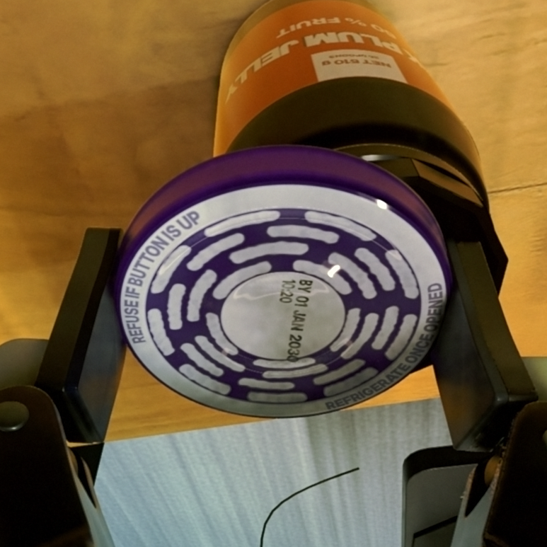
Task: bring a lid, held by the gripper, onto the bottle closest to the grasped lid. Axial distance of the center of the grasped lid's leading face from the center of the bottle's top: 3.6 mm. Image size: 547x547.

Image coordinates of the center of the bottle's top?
[367, 296]
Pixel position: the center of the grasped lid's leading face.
[281, 289]
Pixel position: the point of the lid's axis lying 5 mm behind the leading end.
[282, 306]
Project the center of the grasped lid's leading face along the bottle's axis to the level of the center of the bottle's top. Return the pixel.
[280, 278]
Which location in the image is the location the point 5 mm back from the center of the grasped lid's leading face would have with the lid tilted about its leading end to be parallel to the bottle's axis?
[282, 305]
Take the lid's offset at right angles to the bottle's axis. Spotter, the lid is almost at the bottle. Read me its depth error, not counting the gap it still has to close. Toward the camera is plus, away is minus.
+9.0 mm
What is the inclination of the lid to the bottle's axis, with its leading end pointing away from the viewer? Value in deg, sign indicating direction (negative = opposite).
-2
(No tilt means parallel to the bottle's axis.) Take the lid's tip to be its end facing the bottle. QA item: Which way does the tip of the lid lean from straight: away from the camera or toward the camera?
The tip leans 2° toward the camera.
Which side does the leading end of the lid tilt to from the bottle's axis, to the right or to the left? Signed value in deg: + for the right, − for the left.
1
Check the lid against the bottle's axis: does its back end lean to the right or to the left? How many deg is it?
Left, 1°
